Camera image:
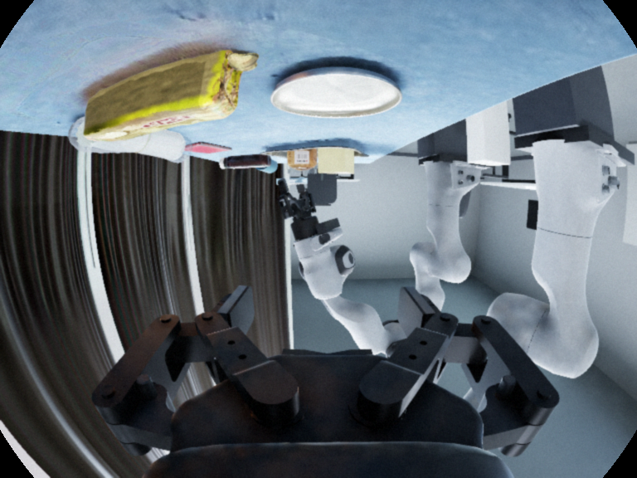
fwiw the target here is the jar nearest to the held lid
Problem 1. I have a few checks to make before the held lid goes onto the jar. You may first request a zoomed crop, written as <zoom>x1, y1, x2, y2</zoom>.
<zoom>230, 130, 330, 230</zoom>
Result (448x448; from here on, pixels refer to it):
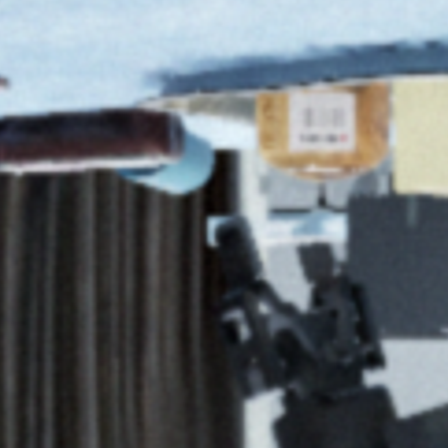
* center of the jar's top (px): [322, 194]
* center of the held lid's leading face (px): [277, 217]
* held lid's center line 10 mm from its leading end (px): [277, 234]
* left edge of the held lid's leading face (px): [208, 220]
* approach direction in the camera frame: [-0.01, -0.98, -0.20]
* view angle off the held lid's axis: 86.9°
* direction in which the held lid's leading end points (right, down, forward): [-0.02, -0.98, -0.18]
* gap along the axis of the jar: 13.7 mm
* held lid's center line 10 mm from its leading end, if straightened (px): [277, 234]
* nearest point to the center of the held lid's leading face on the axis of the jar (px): [323, 216]
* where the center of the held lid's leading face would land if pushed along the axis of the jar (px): [276, 195]
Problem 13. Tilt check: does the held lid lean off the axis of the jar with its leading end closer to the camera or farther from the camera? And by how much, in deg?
1.0° farther
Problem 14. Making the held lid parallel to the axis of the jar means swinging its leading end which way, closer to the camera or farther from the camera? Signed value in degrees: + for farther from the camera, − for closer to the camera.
-1.0
